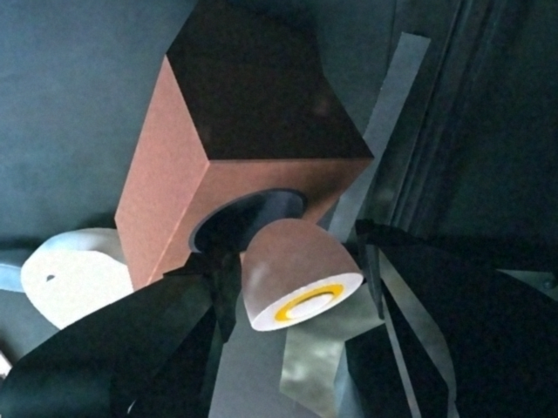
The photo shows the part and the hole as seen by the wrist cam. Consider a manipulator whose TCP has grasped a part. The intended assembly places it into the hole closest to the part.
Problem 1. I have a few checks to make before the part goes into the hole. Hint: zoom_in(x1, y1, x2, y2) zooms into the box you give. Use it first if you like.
zoom_in(140, 100, 380, 340)
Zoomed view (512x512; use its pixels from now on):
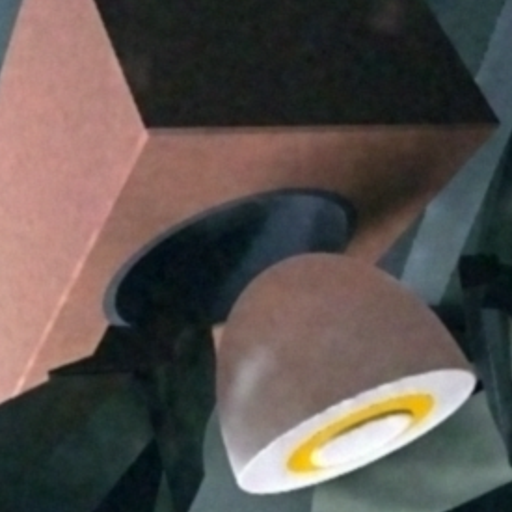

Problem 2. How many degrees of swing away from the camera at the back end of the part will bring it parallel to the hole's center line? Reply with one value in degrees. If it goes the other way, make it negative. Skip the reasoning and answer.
2

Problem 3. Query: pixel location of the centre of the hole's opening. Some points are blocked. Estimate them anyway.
[234, 268]

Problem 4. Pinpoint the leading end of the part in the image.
[283, 269]

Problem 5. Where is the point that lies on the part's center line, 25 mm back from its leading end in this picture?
[347, 411]

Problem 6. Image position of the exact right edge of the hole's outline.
[347, 220]

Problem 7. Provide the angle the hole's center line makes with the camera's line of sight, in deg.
65°

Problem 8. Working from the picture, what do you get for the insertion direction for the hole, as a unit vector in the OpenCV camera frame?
[-0.38, -0.82, 0.43]

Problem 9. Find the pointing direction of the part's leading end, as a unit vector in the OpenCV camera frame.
[-0.38, -0.81, 0.45]

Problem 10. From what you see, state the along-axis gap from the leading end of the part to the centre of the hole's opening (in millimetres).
3.6 mm

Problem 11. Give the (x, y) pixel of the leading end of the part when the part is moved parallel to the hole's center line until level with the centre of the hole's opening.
[275, 250]
